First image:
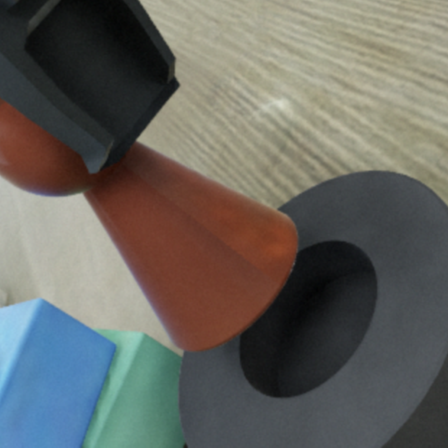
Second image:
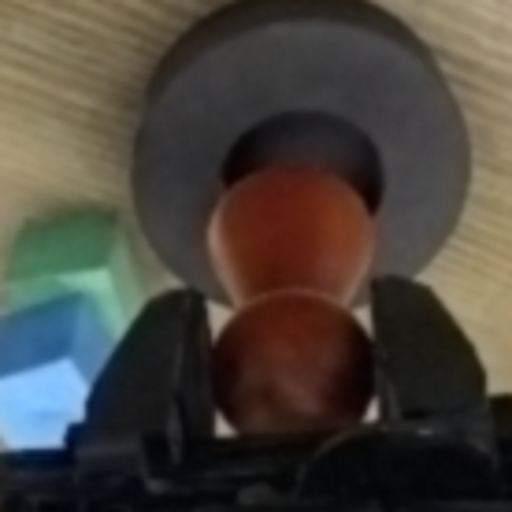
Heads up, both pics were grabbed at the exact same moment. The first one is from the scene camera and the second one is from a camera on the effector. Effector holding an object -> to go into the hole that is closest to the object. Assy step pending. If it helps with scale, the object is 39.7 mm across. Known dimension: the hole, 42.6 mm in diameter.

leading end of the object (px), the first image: [234, 281]
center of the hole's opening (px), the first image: [304, 314]
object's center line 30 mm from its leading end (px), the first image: [146, 200]
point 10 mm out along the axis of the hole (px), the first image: [279, 295]
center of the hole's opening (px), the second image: [301, 186]
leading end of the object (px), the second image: [290, 239]
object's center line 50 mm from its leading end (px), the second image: [292, 353]
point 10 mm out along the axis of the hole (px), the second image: [304, 206]
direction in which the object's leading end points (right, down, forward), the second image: [0.02, -0.51, 0.86]
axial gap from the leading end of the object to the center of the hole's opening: 20.5 mm
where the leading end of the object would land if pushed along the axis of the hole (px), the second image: [285, 196]
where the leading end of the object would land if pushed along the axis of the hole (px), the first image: [288, 322]
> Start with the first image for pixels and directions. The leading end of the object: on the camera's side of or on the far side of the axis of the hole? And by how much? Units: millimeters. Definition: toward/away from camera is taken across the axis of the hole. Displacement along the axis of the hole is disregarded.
far side, 3.3 mm
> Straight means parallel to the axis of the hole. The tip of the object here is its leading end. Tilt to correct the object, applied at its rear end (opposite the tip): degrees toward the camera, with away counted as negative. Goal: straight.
5°
